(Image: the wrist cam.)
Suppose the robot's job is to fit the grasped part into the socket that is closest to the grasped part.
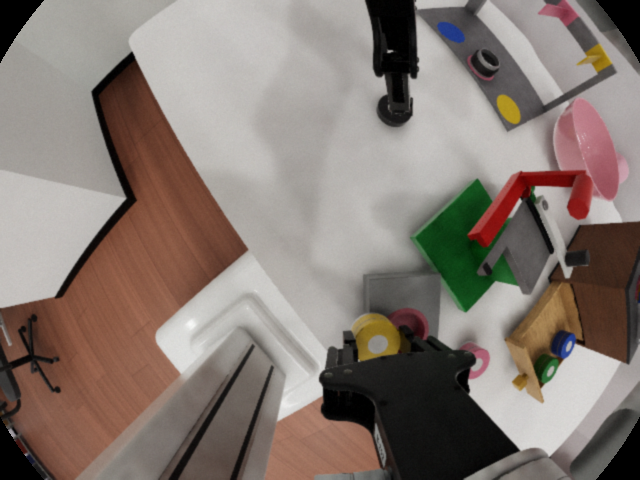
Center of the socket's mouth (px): x=404, y=334
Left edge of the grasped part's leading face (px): x=349, y=333
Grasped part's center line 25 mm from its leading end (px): x=377, y=343

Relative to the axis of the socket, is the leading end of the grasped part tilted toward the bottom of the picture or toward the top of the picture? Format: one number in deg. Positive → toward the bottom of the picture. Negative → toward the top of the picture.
0

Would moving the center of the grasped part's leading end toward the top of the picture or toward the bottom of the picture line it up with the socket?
Down

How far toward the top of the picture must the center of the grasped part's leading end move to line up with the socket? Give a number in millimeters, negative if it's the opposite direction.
-5
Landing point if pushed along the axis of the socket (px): x=369, y=331
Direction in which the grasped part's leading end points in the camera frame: [-0.01, 0.01, 1.00]
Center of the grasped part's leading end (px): x=370, y=332
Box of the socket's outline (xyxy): [382, 312, 424, 354]
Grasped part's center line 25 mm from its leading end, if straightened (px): x=377, y=343
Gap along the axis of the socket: 4 mm
